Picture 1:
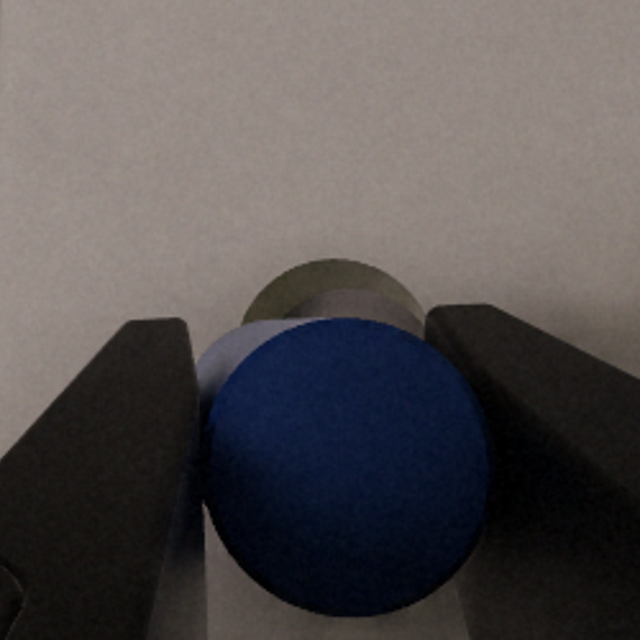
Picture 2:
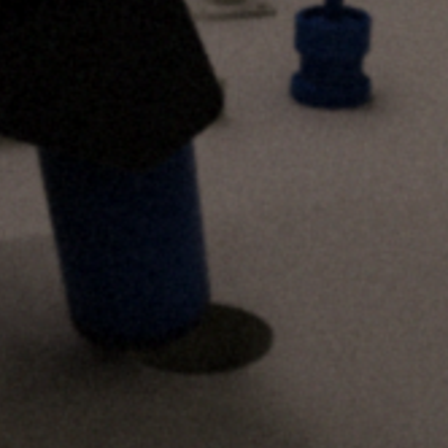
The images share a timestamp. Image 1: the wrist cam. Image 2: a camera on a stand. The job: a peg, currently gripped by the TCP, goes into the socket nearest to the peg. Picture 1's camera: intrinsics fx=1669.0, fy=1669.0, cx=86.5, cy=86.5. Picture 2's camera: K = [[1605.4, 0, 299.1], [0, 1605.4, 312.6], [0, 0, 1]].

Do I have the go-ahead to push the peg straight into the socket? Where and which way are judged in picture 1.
Not yet. Tilt the peg's tail end 12 degrees to the left and 10 degrees toward the top of the picture, pivoting on its bottom. Move the peg 5 mm to the right and 5 mm toward the top of the picture. Then slide it straight in.
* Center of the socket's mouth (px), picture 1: (334, 357)
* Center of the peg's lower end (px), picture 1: (276, 416)
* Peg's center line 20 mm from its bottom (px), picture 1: (299, 432)
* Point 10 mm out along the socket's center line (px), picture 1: (320, 339)
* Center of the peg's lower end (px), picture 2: (140, 305)
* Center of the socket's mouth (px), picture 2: (197, 336)
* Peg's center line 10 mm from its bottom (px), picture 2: (129, 236)
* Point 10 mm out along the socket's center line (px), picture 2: (197, 254)
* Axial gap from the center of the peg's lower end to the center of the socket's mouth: 2 mm
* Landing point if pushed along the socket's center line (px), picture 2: (141, 324)
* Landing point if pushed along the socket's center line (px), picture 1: (280, 419)
